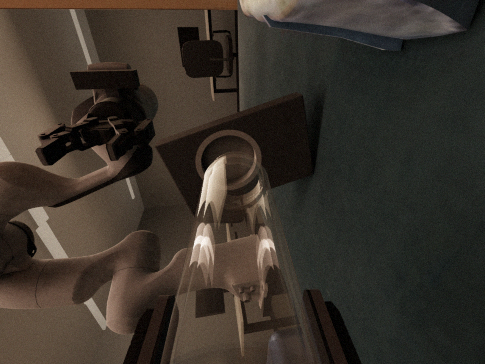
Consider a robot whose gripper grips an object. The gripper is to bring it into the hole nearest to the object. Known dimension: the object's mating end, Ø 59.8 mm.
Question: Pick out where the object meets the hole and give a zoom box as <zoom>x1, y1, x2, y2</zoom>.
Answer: <zoom>100, 64, 400, 364</zoom>
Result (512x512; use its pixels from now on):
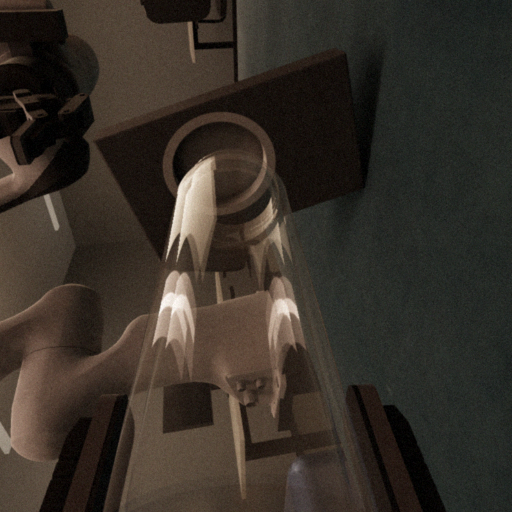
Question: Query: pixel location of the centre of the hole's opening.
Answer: (220, 167)
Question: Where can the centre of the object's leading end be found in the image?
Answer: (231, 190)
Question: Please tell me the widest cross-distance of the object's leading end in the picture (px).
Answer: 89 px
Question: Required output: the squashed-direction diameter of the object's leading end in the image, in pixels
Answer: 79 px
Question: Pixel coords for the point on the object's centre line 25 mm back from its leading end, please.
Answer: (232, 209)
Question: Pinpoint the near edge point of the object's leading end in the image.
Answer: (221, 149)
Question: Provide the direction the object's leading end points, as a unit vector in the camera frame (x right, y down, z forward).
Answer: [-0.04, -0.49, 0.87]
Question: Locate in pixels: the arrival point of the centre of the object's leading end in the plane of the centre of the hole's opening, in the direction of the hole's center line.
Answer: (230, 186)
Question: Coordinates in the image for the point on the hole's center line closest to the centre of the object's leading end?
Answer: (221, 171)
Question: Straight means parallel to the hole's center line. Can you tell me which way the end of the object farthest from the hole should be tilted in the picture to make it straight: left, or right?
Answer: Right
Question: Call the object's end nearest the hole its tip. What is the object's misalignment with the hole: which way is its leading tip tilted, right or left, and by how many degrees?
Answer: Right, 6 degrees
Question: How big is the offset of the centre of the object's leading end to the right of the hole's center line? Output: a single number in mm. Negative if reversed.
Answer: 3.2
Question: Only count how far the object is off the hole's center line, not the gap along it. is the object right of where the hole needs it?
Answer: yes
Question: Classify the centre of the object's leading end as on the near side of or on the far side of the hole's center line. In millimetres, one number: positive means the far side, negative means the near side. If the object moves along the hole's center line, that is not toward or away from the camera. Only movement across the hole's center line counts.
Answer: 15.3
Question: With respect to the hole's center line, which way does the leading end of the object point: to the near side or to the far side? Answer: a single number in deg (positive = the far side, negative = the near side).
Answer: 3
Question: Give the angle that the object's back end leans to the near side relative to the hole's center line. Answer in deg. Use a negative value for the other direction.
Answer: 3
